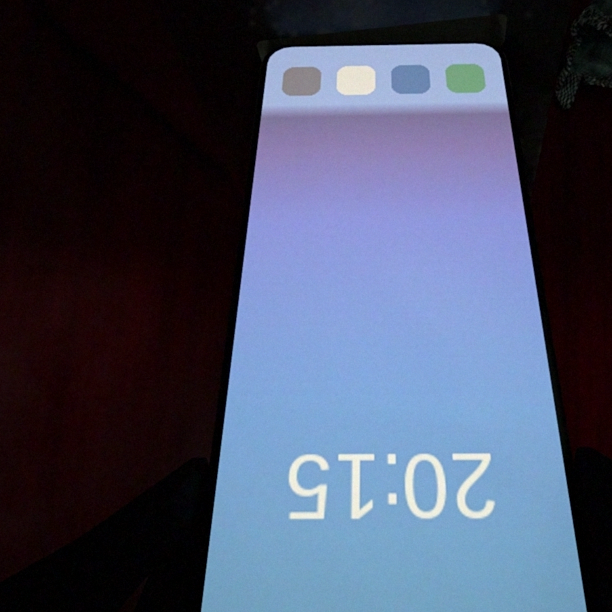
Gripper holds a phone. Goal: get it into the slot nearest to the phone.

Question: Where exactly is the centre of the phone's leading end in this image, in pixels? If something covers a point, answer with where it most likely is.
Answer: (383, 51)
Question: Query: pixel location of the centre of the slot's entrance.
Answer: (380, 43)
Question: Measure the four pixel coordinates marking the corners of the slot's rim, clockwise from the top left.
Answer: (255, 41), (507, 13), (504, 46), (264, 71)
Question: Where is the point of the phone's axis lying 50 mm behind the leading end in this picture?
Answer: (385, 175)
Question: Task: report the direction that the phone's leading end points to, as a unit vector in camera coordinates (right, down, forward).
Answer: [0.00, -0.90, 0.44]
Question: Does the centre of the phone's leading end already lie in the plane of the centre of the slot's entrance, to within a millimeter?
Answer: yes
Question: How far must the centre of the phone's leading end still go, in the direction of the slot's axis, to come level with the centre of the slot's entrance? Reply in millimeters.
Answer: 0.7 mm
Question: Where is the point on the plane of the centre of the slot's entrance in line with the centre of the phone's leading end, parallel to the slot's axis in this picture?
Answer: (383, 50)
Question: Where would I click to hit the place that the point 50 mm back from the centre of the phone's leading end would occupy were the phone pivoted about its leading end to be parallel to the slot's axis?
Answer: (386, 165)
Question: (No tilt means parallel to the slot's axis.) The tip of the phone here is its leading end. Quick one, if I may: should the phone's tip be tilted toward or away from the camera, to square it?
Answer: Away
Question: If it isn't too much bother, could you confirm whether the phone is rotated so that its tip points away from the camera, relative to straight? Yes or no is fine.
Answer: No
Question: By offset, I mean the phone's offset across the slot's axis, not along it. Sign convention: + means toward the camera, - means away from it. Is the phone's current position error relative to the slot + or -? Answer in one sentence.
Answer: The error is -.
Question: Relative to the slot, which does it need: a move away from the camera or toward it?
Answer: toward
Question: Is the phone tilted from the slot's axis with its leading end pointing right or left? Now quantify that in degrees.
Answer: right, 1°
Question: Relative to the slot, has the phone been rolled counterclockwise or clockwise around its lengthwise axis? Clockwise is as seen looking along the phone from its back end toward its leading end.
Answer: clockwise
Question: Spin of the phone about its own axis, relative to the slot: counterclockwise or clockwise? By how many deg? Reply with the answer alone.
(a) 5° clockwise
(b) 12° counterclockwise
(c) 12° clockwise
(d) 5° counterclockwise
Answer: a
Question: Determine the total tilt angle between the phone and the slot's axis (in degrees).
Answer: 5°
